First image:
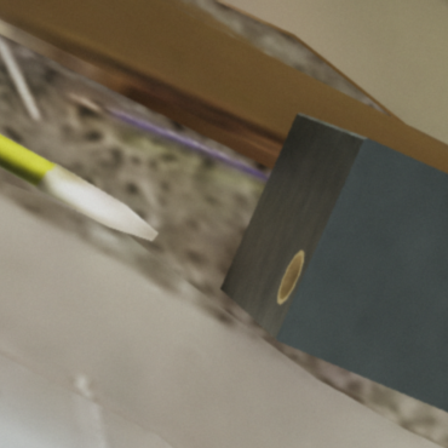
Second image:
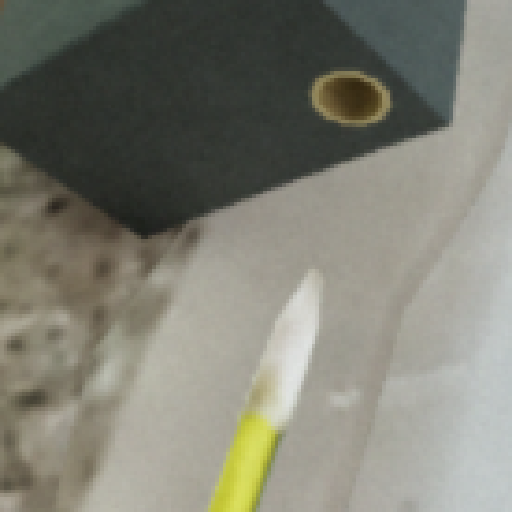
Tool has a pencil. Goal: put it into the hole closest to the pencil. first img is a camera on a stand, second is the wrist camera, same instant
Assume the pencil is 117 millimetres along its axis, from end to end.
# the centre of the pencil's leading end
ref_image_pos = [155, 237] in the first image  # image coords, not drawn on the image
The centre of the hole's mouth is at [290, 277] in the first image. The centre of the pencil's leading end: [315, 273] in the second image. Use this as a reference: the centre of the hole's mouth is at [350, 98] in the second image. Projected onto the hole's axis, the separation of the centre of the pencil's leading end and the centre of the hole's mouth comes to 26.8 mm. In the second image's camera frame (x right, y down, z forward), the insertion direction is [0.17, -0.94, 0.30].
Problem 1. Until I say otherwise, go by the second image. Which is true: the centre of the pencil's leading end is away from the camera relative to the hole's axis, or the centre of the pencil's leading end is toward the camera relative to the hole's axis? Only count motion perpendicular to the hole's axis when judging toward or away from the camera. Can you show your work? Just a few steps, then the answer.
The second image: leading end at [315, 273], hole at [350, 98]
The first image: leading end at [155, 237], hole at [290, 277]
Let g be the gap along the axis, d the offset away from the second image's camera, and s the offset to the right in the second image
s ≈ -0.2 mm
In the second image it looks 23.6 mm out along the axis: 0.77 g + 0.64 d = 23.6
In the first image it looks 3.1 mm across the axis (down is positive): 0.66 d + 0.75 s = 3.1
Solving: g = 26.6 mm, d = 4.9 mm
Final answer: away

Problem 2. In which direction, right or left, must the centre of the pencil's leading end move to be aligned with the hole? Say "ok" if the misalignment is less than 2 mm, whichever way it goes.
ok

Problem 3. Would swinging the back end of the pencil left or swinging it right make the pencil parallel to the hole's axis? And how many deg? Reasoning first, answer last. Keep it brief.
Leading end at [315, 273]
30 mm back along its center line: [245, 473]
If it were straight, that would be at [275, 481]
The difference has a component of 31.1 px left
At about 8.17 px/mm, that's 31.1 / 8.17 = 3.8 mm
Its back end leans asin(3.8 / 30) = 7° that way, so its leading end points right
Final answer: 7° right
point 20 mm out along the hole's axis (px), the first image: [197, 237]
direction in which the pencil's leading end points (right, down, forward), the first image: [0.87, 0.47, 0.17]
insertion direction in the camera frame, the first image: [0.90, 0.36, 0.24]
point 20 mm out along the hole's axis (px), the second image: [328, 212]
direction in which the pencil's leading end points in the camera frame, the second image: [0.30, -0.90, 0.31]
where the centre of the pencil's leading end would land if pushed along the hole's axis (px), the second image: [345, 119]
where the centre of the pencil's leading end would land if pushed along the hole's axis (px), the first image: [280, 290]
